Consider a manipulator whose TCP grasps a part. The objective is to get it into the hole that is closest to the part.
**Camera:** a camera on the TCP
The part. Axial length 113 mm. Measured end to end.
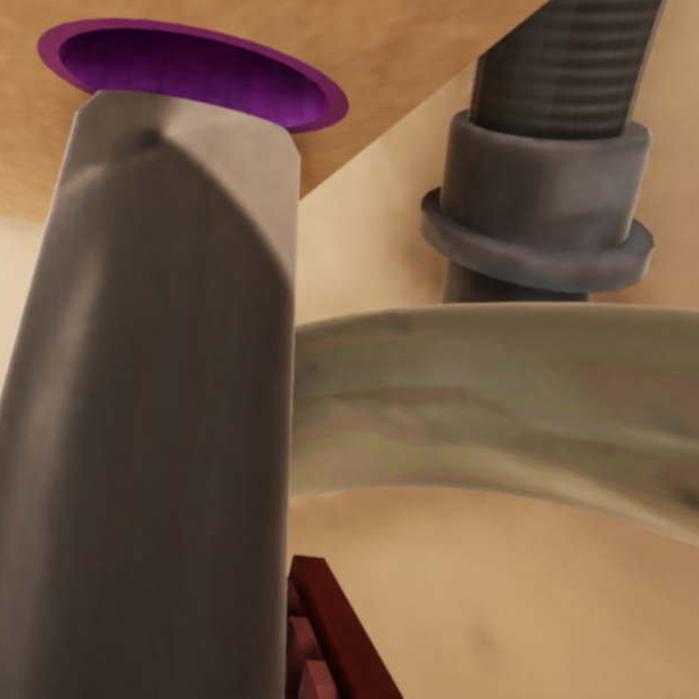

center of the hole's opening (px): [195, 85]
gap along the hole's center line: 2.7 mm
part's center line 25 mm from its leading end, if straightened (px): [169, 300]
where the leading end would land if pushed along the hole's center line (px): [196, 97]
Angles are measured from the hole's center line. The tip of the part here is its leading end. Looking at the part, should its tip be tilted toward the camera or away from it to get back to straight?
away
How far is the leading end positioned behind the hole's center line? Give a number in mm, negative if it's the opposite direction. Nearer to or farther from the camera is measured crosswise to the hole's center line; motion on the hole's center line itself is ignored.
3.0
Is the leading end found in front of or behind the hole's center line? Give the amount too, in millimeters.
3.0 mm behind
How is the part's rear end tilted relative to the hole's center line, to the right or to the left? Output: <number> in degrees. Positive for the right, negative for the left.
-1.0
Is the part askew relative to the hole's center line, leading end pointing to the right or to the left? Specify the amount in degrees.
1.0° right
